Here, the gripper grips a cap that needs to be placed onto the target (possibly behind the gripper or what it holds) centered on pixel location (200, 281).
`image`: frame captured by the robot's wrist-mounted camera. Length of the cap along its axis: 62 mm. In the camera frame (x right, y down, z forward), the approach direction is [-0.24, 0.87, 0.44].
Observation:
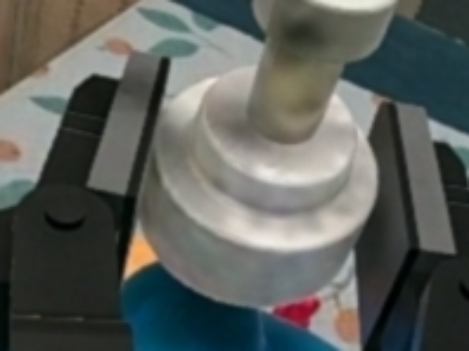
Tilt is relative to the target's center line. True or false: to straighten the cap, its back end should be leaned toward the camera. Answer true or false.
false
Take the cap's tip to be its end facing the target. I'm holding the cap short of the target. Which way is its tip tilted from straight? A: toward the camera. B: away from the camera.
B
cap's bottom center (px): (245, 217)
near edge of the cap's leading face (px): (216, 303)
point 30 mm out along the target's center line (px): (244, 150)
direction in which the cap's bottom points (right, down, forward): [-0.20, 0.77, 0.61]
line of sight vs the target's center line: 46°
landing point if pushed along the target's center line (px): (220, 287)
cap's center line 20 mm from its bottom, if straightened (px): (279, 121)
